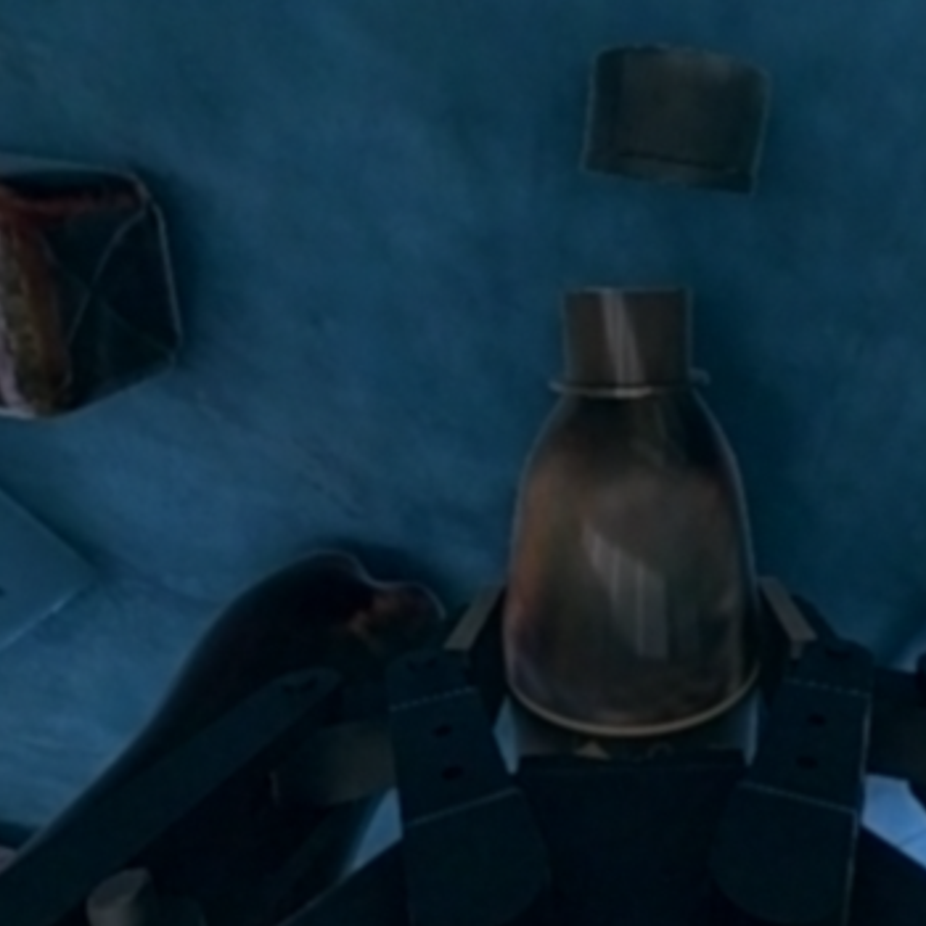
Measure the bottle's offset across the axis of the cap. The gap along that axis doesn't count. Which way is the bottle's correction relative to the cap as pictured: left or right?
Right

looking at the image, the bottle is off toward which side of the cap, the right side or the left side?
the left side

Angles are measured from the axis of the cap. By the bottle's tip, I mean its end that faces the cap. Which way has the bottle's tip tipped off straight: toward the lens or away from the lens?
Away from the lens, by 8.5°.

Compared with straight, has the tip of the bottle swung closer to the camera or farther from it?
farther

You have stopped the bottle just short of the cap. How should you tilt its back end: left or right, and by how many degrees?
Left, 8.8°

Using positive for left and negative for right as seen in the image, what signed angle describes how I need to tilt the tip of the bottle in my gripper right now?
-8.8°
